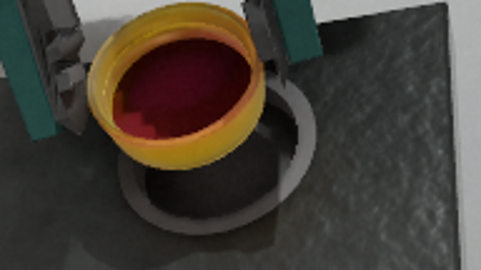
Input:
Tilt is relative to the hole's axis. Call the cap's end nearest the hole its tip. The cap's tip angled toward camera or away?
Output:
away
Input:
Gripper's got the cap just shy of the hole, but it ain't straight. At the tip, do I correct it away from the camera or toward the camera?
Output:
Toward
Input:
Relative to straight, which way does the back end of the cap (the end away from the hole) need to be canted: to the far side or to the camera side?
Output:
Far side
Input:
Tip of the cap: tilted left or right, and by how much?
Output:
Left by 5°
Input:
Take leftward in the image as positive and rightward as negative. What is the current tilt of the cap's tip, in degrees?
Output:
5°
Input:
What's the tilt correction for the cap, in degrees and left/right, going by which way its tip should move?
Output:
5° right
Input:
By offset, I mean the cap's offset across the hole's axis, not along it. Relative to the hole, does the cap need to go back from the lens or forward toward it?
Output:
Forward toward the lens, 2.2 mm.
